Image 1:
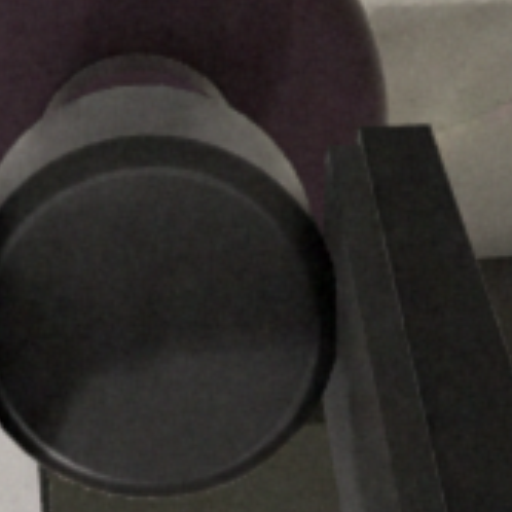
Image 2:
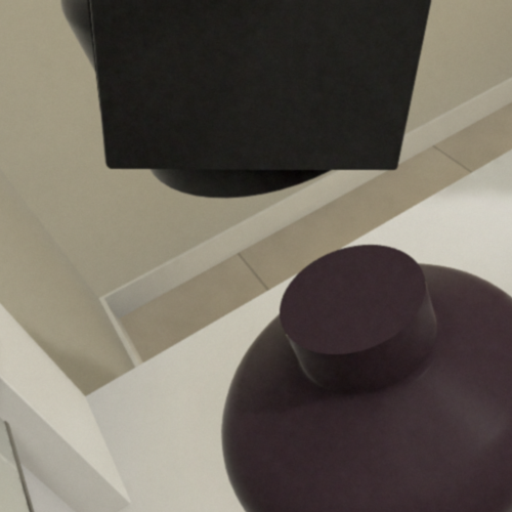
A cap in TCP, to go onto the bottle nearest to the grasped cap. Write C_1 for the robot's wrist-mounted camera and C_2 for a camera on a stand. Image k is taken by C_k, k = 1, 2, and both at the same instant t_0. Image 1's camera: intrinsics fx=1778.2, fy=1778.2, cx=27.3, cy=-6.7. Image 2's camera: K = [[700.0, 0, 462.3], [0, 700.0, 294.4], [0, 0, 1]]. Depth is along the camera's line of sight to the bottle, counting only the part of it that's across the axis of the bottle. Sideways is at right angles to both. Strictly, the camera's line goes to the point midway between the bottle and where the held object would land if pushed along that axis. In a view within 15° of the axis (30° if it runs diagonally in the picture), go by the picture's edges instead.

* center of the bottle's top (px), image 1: [139, 176]
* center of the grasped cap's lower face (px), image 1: [144, 248]
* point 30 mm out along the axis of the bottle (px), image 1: [145, 249]
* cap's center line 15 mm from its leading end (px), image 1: [148, 297]
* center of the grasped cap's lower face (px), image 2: [271, 121]
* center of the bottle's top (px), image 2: [352, 295]
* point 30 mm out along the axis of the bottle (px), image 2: [299, 153]
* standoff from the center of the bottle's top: 36.2 mm
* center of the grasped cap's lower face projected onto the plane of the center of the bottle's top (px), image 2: [341, 300]
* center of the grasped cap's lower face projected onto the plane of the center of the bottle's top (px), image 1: [137, 160]
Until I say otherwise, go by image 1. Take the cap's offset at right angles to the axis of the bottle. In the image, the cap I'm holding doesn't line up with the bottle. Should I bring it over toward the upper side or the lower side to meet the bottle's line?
lower
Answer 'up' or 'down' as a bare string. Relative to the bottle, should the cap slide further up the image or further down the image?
down
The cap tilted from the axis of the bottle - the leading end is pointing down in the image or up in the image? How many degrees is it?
0°
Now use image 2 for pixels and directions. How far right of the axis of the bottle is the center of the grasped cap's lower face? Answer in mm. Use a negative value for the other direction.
-2.0
